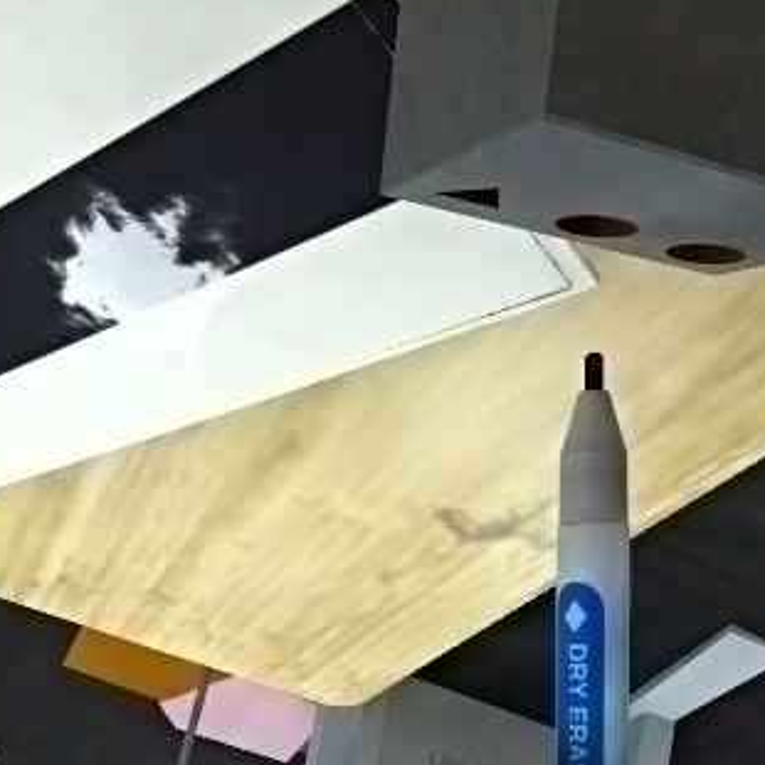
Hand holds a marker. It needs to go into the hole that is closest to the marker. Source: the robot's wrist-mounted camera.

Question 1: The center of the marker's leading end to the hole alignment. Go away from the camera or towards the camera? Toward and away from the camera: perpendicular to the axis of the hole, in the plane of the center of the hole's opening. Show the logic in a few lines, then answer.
Leading end at x=594, y=352, hole at x=596, y=226
Gap along the axis ≈ 15.6 mm
Pushed straight in, it lands at x=612, y=223
Its miss has a component of 5.0 px towards the camera
Scale that way ≈ 2.06 px/mm
Offset = 5.0 / 2.06 = 2.4 mm
=> Away
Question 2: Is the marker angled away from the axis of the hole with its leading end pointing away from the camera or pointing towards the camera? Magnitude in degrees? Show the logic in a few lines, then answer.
If it were straight, the marker would be seen about 81° from end-on
It's seen about 77° from end-on
Its tail end leans 81 - 77 = 4° towards the camera, so its leading end points away from the camera
=> Away, 4 deg
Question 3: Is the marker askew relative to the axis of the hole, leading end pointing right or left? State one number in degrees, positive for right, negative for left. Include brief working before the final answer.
Leading end at x=594, y=352
50 mm back along its center line: x=593, y=738
If it were straight, that would be at x=540, y=732
The difference has a component of 52.7 px right
At about 7.44 px/mm, that's 52.7 / 7.44 = 7.1 mm
Its tail end leans asin(7.1 / 50) = 8° that way, so its leading end points left
=> -8
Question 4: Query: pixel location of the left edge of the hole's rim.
x=555, y=223
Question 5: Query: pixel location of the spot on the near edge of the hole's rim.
x=597, y=215
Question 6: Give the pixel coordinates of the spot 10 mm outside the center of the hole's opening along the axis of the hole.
x=585, y=308
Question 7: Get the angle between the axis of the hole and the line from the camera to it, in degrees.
76 deg
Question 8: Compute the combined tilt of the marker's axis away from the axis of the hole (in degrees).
9 deg
